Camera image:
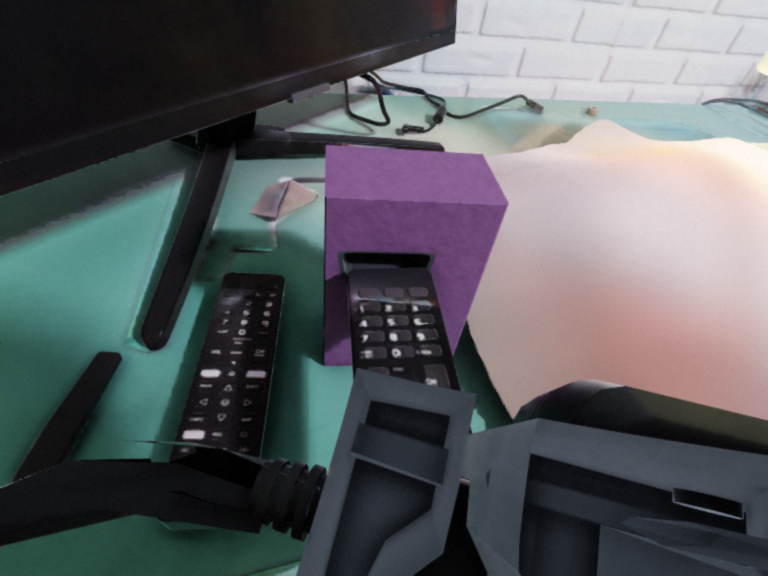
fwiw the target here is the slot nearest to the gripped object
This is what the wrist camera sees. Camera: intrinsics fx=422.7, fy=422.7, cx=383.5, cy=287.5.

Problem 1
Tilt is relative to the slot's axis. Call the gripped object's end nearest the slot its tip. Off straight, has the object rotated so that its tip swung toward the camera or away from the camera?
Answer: Toward the camera

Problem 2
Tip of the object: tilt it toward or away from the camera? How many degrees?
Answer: Away, 3°

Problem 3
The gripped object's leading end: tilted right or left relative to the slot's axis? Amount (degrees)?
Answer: Left, 1°

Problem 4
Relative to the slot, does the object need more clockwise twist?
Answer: Yes.

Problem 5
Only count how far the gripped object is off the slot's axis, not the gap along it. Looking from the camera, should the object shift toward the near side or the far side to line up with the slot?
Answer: Near side
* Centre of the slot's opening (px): (385, 266)
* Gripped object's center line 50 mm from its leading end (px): (399, 353)
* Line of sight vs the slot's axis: 42°
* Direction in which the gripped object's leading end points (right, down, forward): [-0.11, -0.74, 0.67]
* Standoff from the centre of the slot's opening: 0.2 cm
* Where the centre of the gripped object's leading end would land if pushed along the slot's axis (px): (387, 274)
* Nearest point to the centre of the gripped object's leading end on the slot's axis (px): (386, 269)
